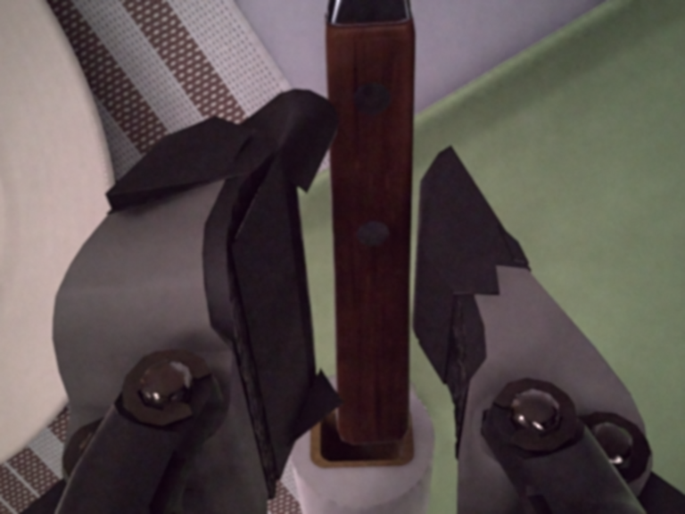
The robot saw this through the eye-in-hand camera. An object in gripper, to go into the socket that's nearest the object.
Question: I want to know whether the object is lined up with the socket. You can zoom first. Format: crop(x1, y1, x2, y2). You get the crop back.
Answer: crop(220, 190, 530, 500)
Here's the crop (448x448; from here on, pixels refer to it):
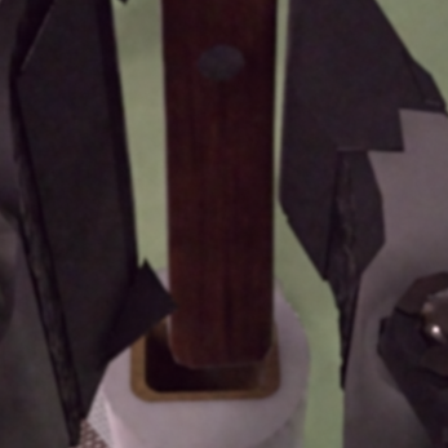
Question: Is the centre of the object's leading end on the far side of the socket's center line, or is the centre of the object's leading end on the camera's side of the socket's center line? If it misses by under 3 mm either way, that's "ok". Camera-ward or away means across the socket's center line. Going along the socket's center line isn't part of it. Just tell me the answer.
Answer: camera's side
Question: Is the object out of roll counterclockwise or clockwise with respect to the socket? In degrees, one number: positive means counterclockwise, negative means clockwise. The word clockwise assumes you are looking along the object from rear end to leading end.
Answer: 3
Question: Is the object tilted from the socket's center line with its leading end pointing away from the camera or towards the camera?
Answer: towards
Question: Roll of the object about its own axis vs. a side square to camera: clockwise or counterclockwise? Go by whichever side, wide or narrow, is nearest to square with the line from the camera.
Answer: counterclockwise
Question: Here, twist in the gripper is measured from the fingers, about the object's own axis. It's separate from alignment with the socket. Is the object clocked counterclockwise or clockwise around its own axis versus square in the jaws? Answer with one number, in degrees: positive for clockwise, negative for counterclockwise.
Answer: -4
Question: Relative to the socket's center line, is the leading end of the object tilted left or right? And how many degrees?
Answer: left, 1°
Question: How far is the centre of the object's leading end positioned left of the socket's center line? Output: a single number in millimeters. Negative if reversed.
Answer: -3
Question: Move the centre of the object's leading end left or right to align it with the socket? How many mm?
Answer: left, 3 mm
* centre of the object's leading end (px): [220, 347]
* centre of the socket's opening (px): [204, 355]
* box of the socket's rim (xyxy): [144, 319, 267, 394]
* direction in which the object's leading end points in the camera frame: [0.03, 0.74, 0.67]
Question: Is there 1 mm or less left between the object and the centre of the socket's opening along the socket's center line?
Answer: no
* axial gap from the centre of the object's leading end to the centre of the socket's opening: 13 mm
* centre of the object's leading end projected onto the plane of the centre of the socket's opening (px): [221, 383]
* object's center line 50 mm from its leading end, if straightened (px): [216, 156]
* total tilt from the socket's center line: 8°
